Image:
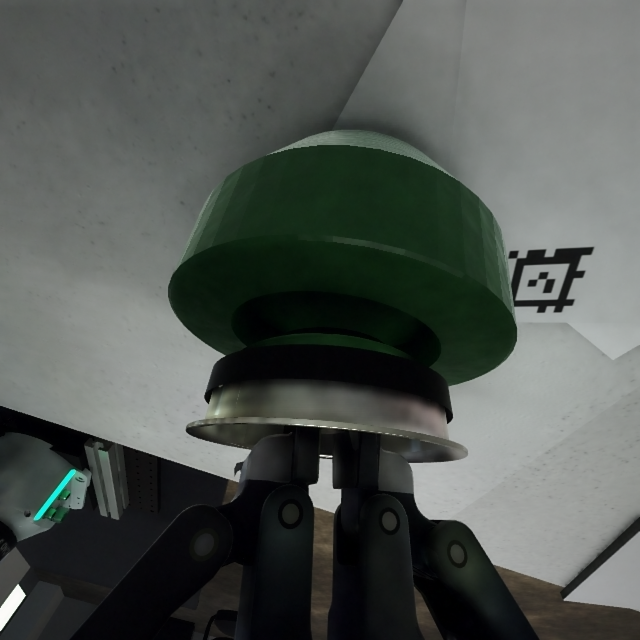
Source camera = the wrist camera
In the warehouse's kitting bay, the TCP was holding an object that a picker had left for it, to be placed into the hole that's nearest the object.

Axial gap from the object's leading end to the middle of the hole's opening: 5 mm
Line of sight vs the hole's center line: 68°
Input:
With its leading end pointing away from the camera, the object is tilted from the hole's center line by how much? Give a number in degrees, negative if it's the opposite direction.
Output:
1
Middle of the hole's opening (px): (332, 347)
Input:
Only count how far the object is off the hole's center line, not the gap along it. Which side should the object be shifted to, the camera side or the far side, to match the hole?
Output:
The far side, 6 mm.
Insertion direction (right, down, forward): [0.16, -0.88, 0.45]
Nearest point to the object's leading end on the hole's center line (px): (330, 359)
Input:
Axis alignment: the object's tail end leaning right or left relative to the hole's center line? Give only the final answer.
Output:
Right
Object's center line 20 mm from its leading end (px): (326, 410)
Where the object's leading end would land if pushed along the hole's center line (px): (332, 340)
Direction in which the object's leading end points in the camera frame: [0.08, -0.88, 0.46]
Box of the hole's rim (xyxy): [230, 291, 441, 379]
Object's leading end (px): (330, 353)
